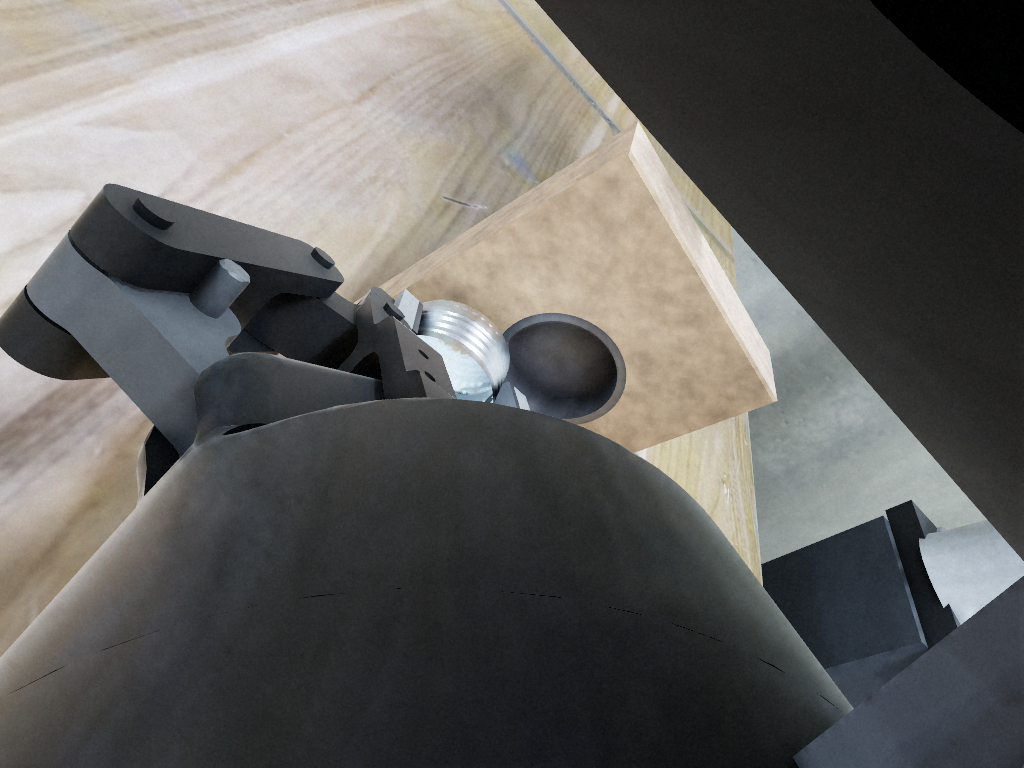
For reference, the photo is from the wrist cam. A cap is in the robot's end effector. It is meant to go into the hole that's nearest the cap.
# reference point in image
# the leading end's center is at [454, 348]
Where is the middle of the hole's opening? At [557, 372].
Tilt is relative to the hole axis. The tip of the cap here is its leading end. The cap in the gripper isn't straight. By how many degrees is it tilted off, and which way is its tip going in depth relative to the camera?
5°, tip toward the camera

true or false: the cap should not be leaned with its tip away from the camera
false
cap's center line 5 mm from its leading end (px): [449, 358]
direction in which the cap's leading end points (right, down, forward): [0.26, -0.63, 0.73]
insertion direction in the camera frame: [0.22, -0.57, 0.79]
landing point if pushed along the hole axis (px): [461, 335]
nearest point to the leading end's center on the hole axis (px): [553, 385]
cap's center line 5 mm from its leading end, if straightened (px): [449, 357]
